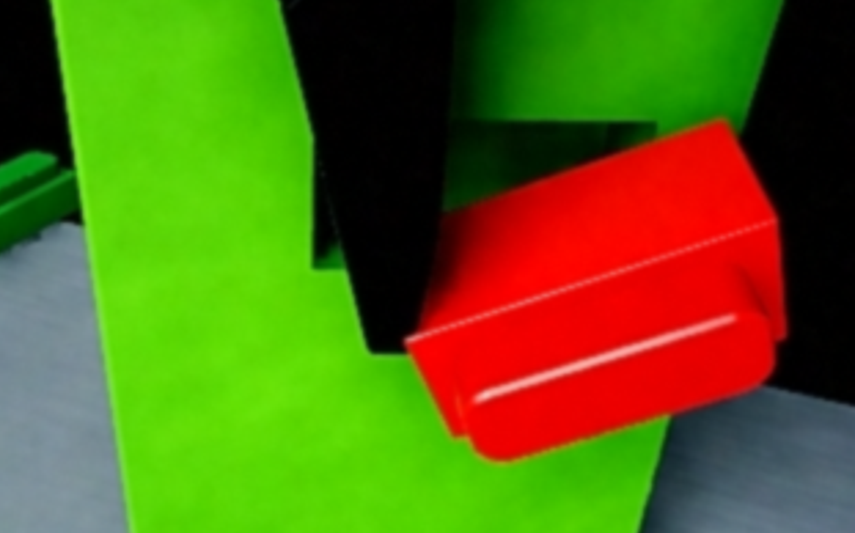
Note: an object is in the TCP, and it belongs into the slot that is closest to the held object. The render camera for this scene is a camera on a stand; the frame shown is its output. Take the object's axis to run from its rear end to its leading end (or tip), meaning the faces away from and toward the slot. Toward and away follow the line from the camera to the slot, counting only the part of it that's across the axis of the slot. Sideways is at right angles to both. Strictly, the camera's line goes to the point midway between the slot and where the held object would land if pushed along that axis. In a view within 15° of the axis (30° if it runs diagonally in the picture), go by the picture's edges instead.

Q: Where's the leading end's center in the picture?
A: (569, 232)
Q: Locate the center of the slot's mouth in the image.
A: (482, 197)
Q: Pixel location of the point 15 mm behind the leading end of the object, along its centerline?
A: (604, 337)
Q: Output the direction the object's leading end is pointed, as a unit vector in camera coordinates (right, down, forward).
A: [-0.13, -0.74, 0.66]
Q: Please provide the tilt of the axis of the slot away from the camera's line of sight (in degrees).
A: 29
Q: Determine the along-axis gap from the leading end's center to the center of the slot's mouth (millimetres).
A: 6.0
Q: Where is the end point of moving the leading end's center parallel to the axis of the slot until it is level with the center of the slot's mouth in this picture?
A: (553, 204)
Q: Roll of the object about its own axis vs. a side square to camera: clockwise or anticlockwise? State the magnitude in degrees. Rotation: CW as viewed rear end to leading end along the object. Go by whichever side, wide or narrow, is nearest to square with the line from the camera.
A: 2° clockwise
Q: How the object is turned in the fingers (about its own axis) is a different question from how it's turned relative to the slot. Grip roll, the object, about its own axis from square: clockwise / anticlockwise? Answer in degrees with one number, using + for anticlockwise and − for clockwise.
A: 28
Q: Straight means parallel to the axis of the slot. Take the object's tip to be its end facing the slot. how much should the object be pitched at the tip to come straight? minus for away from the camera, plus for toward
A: -7°
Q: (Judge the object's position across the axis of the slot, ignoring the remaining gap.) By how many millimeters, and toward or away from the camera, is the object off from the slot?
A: 4.8 mm away from the camera.
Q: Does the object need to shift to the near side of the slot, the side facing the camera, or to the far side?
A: near
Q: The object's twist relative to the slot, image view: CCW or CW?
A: CCW
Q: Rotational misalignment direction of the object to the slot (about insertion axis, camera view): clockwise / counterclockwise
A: counterclockwise
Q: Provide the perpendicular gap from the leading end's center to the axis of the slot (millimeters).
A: 7.6
